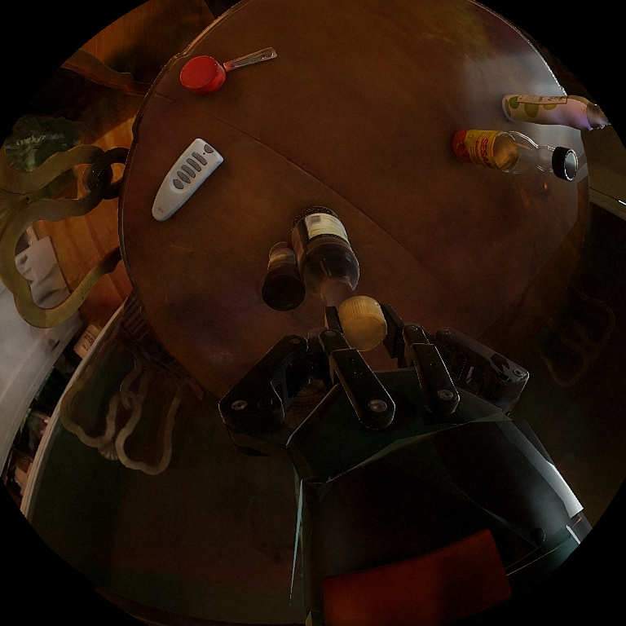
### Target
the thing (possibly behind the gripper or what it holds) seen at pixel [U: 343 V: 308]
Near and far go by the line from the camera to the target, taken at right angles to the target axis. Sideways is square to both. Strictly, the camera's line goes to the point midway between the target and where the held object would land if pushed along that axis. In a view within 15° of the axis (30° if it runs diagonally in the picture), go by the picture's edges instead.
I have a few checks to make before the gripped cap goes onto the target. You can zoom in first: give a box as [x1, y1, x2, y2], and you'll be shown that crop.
[320, 260, 420, 360]
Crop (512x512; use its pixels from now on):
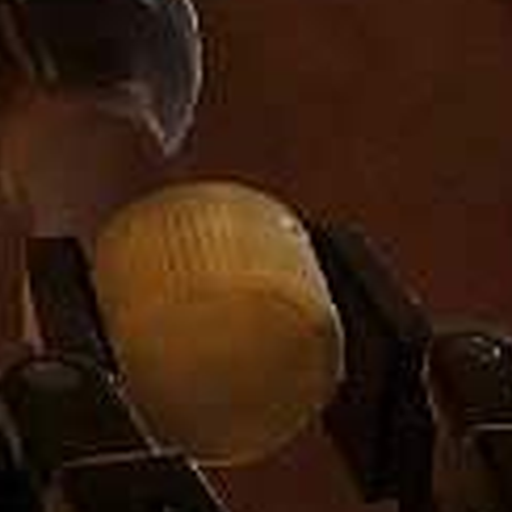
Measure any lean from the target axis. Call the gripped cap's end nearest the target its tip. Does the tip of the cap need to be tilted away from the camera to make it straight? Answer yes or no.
no
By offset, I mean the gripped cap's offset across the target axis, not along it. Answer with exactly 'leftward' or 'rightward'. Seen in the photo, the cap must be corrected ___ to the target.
leftward
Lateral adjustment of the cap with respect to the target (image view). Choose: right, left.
Left
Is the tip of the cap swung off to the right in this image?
Yes.
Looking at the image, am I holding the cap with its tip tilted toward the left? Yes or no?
No
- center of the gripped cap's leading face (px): (195, 287)
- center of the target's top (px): (117, 249)
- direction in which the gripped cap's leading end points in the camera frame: [-0.01, -0.58, 0.81]
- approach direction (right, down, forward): [-0.09, -0.60, 0.80]
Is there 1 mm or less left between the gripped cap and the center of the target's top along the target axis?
no
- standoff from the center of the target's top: 13.1 mm
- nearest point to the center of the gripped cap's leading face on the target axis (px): (135, 306)
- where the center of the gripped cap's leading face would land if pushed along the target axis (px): (173, 232)
